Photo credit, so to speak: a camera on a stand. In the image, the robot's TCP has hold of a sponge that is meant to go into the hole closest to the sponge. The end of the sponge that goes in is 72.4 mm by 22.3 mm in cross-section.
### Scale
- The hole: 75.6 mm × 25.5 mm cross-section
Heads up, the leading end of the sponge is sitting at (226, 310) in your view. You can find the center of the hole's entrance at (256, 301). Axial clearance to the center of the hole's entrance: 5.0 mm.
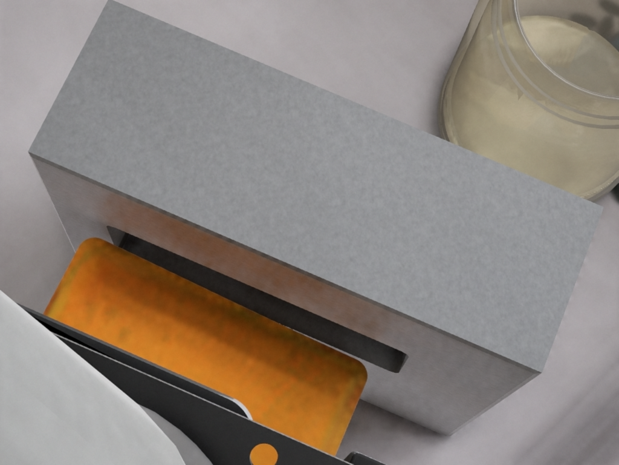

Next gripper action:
Tilt the sponge's rear end 7 degrees farther from the camera, pivoting on its leading end. Roll it 2 degrees counterclockwise, as seen from its rear end. Move the sponge 5.4 mm right. Then push it straight in.
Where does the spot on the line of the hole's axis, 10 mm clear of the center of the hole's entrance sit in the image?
(239, 339)
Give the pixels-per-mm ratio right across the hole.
4.3
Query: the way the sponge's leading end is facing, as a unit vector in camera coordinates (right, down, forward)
[0.39, -0.83, 0.39]
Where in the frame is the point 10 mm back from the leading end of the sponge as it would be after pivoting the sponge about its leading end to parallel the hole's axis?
(209, 349)
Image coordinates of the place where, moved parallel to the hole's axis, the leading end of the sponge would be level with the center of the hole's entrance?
(235, 291)
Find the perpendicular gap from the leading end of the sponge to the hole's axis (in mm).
5.4
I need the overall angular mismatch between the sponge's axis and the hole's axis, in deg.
7
